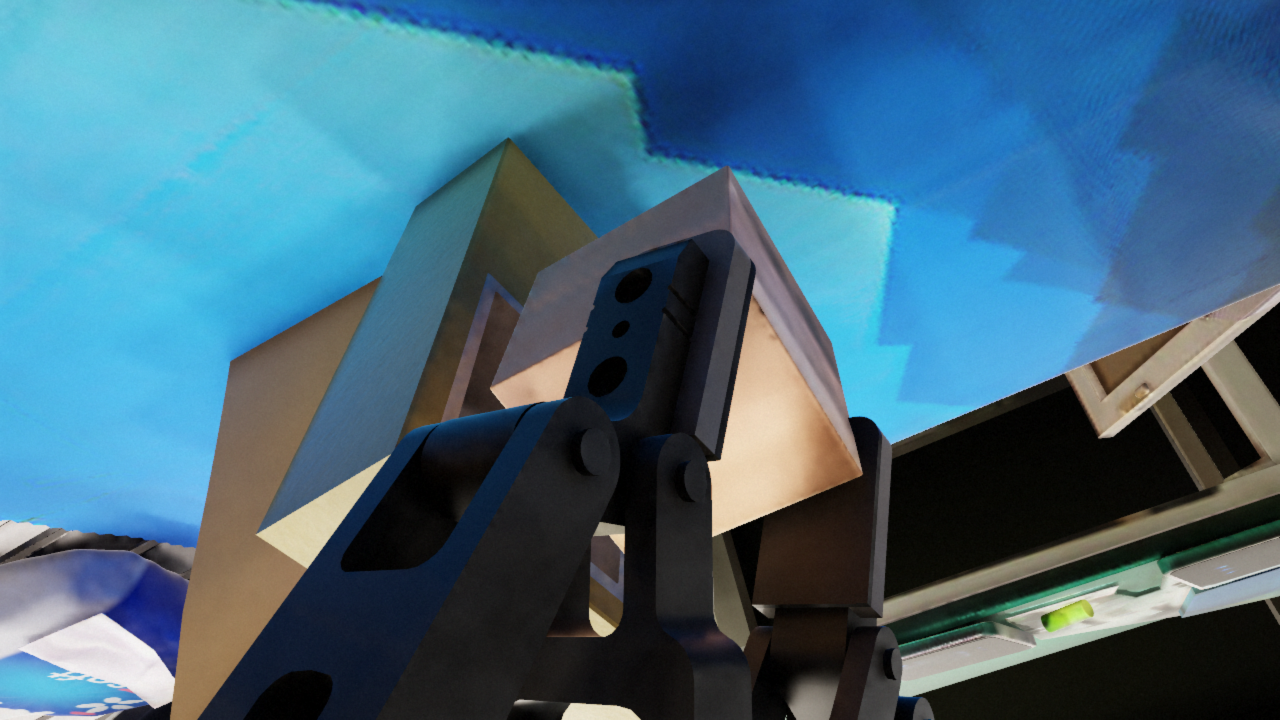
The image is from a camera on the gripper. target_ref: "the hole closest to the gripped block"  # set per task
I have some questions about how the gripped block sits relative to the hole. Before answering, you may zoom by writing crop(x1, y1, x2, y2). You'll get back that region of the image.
crop(190, 60, 830, 700)
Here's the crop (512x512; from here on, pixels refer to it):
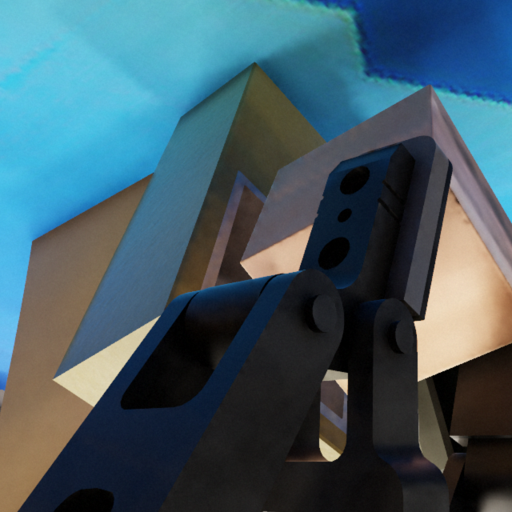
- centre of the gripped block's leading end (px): (314, 281)
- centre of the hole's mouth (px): (291, 297)
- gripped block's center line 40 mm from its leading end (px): (449, 215)
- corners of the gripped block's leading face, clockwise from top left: (277, 169), (368, 294), (356, 407), (238, 263)
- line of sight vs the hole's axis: 59°
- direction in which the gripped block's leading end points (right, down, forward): [-0.84, 0.42, 0.33]
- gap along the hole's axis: 12.7 mm
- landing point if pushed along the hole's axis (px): (278, 301)
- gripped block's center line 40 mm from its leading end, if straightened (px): (443, 210)
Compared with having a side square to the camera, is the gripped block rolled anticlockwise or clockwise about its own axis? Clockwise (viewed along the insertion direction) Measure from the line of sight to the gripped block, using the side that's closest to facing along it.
anticlockwise
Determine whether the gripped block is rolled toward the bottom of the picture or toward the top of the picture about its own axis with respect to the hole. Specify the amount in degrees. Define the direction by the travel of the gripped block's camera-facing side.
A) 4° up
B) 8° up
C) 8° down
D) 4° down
B
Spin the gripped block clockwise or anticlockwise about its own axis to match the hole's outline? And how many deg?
anticlockwise, 8°
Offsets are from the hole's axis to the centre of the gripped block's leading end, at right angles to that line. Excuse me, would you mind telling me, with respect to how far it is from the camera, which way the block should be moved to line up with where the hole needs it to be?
Farther from the camera
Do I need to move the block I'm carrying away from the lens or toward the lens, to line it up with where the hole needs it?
I need to move it away from the lens.
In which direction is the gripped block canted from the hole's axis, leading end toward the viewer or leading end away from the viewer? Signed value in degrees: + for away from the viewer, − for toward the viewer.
-5
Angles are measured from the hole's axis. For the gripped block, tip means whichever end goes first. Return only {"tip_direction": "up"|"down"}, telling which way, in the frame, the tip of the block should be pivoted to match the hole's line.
{"tip_direction": "down"}
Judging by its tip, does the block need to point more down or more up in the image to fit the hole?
down
